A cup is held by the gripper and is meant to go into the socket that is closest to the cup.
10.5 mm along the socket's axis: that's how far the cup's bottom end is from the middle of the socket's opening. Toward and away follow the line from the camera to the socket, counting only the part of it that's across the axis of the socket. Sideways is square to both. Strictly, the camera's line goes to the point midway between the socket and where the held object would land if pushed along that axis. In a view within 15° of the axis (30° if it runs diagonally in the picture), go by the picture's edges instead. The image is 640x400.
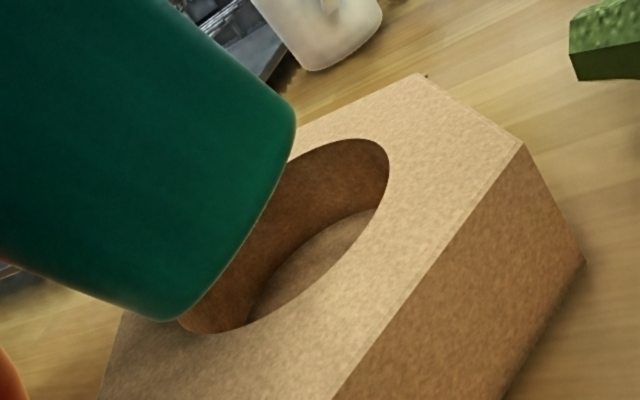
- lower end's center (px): [231, 214]
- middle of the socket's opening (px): [275, 224]
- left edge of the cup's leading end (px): [166, 315]
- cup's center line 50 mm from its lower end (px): [28, 93]
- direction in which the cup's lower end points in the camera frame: [0.80, 0.52, 0.32]
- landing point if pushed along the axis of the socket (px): [257, 243]
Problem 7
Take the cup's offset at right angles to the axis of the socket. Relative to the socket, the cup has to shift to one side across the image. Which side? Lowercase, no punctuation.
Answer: right
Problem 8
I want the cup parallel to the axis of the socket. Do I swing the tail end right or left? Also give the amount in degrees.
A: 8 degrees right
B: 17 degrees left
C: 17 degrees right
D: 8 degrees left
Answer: C
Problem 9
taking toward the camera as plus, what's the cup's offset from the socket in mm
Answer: +1.2 mm
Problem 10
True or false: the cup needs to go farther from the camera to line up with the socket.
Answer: True
